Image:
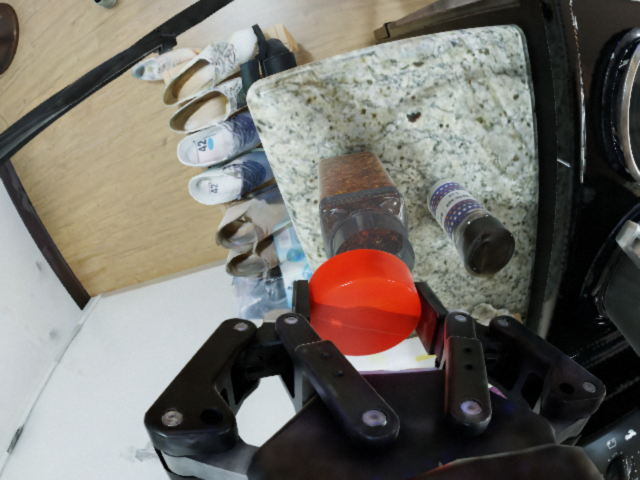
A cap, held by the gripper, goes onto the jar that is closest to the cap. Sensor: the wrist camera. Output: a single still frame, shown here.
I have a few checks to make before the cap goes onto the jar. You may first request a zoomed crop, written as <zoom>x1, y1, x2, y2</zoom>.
<zoom>250, 170, 480, 400</zoom>
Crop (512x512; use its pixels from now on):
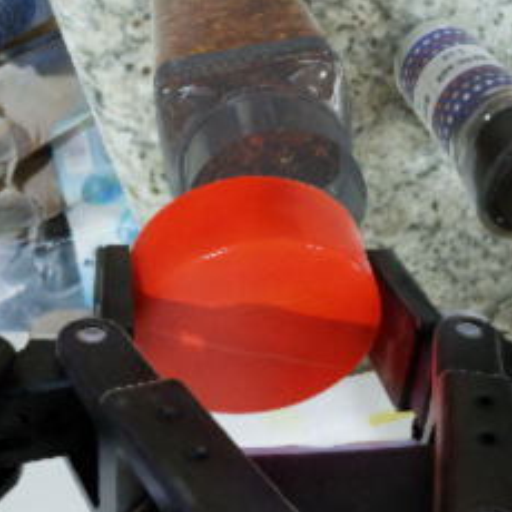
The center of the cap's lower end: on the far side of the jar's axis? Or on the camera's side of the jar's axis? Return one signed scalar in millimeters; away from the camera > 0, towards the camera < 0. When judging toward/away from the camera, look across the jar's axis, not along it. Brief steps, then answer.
Leading end at [245, 271], jar at [276, 212]
Gap along the axis ≈ 27.8 mm
Pushed straight on, it lands at [232, 204]
Its miss has a component of 17.6 px towards the camera
Scale that way ≈ 3.06 px/mm
Offset = 17.6 / 3.06 = 5.8 mm
Answer: -5.8
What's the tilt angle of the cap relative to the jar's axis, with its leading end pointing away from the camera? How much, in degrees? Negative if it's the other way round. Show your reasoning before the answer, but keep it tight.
Leading end at [245, 271]
20 mm back along its center line: [256, 335]
If it were straight, that would be at [255, 331]
The difference has a component of 4.0 px away from the camera
At about 3.29 px/mm, that's 4.0 / 3.29 = 1.2 mm
Its back end leans asin(1.2 / 20) = 3° that way, so its leading end points towards the camera
Answer: -3
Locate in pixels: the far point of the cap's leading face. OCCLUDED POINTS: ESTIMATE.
[263, 346]
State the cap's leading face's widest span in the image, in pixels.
237 px
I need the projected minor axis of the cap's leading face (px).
172 px
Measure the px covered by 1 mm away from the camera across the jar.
3.0
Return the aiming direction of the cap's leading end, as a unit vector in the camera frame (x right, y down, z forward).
[-0.03, -0.56, 0.83]
